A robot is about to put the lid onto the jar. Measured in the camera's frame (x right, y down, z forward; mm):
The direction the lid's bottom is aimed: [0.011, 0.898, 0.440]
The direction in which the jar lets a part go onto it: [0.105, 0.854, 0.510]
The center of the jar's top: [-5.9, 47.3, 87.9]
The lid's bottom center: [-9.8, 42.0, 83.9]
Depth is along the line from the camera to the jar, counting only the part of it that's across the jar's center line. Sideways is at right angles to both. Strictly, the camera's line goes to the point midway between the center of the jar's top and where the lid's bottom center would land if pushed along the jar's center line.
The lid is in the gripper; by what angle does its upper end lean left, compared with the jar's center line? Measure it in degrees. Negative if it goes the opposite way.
-7
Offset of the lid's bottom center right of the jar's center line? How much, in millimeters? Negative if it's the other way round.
-3.2
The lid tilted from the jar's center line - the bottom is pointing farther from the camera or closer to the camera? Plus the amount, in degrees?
Closer, 3°
